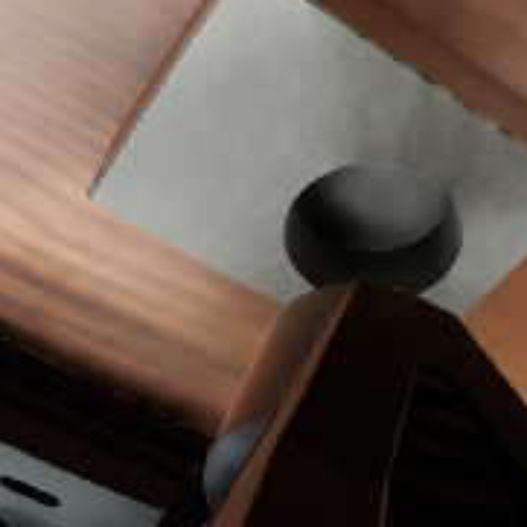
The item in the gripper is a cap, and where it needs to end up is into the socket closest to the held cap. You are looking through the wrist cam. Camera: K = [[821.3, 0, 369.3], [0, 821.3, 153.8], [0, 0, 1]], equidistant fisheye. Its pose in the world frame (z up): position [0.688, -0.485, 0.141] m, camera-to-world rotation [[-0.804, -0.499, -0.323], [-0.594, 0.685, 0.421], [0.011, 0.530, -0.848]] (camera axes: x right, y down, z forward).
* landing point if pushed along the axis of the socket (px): [369, 207]
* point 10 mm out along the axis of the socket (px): [374, 273]
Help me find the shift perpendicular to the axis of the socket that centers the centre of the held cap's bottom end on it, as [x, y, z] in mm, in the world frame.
[-4.6, 5.1, 0.0]
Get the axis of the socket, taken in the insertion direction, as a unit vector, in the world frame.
[0.00, 0.00, -1.00]
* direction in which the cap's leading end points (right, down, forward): [0.20, -0.41, 0.89]
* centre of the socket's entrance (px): [373, 238]
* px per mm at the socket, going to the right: 5.5
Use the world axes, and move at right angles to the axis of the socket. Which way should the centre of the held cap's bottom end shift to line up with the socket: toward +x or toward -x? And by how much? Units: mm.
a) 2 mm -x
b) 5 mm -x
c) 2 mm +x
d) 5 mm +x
b
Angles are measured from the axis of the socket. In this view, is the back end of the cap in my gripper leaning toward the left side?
Yes
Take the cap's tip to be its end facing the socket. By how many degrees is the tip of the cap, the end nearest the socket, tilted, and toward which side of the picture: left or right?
11.9° to the right
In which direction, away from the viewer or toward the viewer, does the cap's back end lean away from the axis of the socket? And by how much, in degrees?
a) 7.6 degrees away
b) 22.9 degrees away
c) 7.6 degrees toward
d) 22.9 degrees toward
c
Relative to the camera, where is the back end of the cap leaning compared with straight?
Toward the camera
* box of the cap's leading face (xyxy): [262, 282, 489, 460]
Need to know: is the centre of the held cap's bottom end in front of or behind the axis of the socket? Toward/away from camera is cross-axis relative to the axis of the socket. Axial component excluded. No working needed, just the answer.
in front
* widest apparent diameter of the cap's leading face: 230 px
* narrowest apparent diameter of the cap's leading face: 172 px
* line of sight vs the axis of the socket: 37.9 degrees
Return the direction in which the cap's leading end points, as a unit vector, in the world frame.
[-0.24, -0.02, -0.97]
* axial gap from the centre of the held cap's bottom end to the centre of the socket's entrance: 41 mm
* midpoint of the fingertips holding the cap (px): [332, 383]
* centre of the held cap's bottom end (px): [373, 379]
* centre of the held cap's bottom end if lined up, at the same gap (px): [377, 410]
